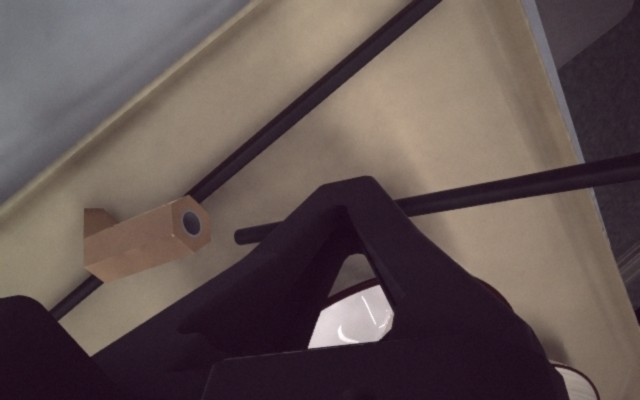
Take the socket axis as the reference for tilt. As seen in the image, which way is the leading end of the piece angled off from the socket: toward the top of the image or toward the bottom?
top

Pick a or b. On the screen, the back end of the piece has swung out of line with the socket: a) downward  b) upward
a

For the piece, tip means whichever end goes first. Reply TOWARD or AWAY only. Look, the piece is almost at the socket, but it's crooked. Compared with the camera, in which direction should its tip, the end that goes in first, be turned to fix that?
AWAY

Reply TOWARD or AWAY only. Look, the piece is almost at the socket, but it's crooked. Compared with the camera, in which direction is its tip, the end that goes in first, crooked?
TOWARD

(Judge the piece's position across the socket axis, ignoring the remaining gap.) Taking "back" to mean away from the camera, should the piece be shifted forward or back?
back

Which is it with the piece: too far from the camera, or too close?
Too close to the camera, 2.8 mm.

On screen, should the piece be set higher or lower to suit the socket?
higher
